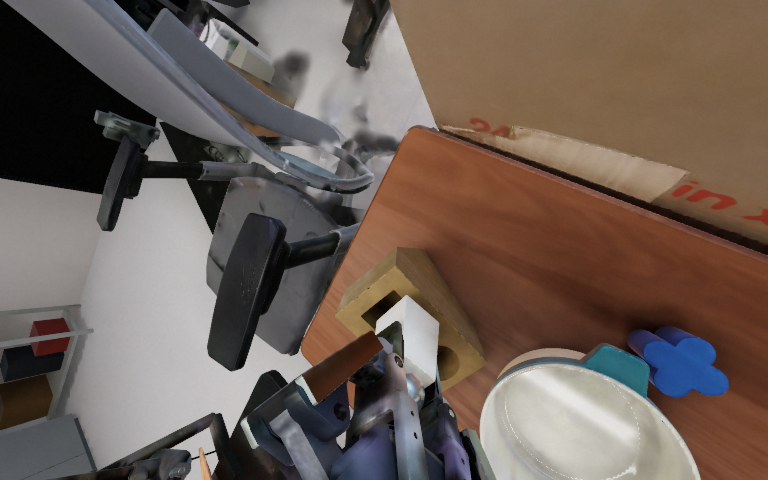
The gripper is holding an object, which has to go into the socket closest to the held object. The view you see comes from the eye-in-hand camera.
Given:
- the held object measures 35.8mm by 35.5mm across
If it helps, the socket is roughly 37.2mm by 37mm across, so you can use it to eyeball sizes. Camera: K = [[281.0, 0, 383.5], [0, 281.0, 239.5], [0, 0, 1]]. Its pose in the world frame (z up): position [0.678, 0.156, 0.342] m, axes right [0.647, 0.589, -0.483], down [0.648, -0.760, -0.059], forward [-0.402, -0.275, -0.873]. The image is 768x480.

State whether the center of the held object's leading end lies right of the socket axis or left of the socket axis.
right
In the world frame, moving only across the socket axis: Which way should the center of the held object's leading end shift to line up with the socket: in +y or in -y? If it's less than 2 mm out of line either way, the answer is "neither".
-y
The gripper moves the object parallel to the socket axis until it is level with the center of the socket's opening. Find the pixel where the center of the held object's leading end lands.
(407, 317)
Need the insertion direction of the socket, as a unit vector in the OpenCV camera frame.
[0.07, -0.29, 0.95]
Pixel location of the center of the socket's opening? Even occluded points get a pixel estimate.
(392, 318)
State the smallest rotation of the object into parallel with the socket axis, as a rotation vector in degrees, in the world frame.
[-4, 1, 2]
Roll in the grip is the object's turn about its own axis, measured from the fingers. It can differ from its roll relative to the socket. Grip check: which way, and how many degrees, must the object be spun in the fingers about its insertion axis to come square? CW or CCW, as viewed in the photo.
CW 5°
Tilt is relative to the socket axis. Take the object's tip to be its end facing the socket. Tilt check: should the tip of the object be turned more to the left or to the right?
left
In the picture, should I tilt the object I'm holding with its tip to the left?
Yes
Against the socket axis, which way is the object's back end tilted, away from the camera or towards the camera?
away
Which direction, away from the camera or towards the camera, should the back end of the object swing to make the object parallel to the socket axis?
towards
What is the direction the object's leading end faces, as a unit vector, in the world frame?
[-0.51, 0.08, -0.86]
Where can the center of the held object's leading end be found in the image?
(407, 321)
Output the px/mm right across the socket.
1.2
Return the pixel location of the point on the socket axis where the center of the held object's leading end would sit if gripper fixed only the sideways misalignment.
(391, 322)
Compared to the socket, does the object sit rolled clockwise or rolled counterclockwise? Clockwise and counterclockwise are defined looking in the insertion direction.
counterclockwise
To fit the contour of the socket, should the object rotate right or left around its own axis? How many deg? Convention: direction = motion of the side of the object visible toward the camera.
right, 5°
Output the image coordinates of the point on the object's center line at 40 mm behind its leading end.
(404, 358)
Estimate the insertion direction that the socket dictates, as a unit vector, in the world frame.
[-0.53, 0.00, -0.85]
